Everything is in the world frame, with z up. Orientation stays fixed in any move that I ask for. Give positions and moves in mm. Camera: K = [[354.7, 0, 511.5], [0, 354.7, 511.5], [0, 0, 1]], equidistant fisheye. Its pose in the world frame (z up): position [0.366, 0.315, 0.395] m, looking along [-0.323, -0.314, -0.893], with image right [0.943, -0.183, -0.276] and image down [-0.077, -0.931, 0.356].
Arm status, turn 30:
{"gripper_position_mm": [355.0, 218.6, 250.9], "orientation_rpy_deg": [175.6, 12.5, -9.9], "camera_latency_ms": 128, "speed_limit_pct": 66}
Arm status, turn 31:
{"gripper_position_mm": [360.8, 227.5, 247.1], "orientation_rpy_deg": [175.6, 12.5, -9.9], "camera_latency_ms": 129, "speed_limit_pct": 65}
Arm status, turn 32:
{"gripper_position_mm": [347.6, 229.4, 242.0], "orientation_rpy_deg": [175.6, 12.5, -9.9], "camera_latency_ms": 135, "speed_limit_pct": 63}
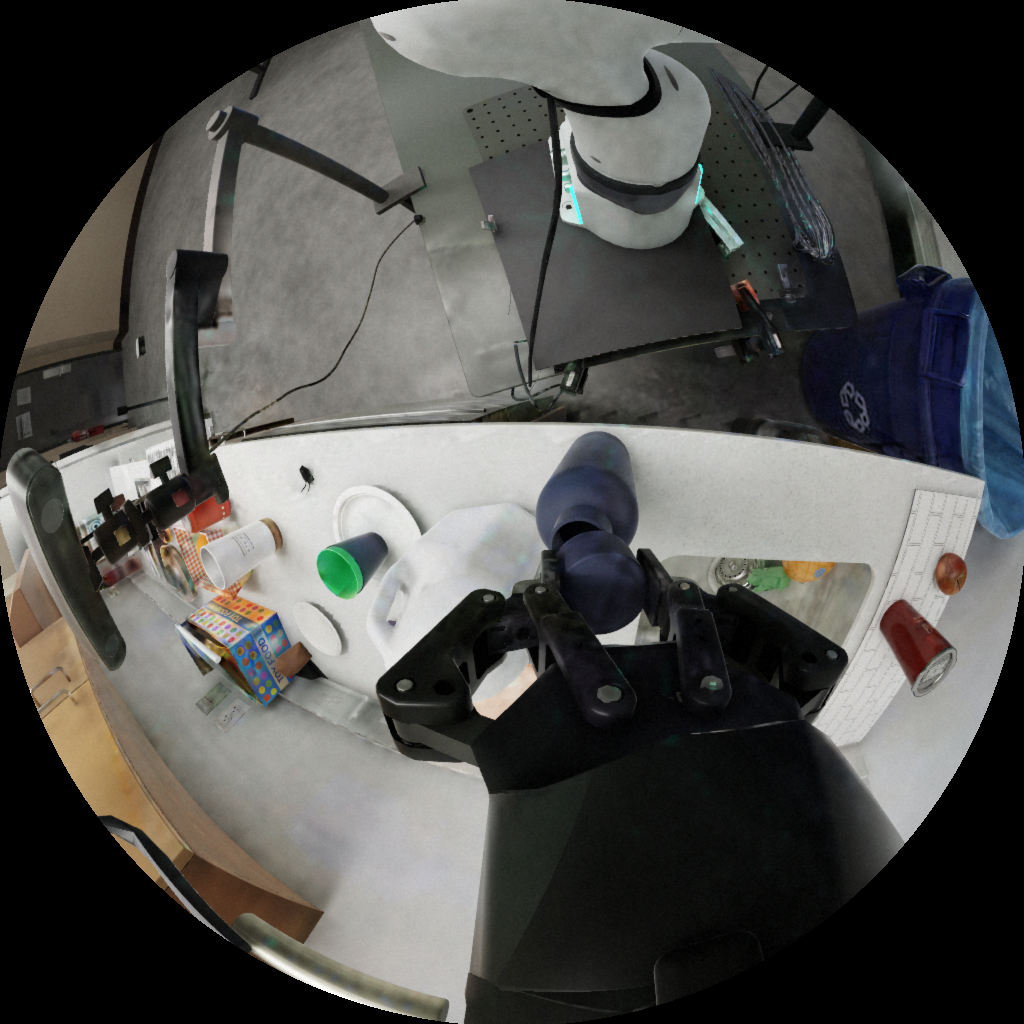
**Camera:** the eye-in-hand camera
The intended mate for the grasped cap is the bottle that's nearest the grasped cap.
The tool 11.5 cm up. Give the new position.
[347.6, 229.4, 357.0]
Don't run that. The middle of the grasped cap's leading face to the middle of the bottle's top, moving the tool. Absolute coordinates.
[338.0, 230.2, 217.0]
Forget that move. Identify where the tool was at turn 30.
[355.0, 218.6, 250.9]
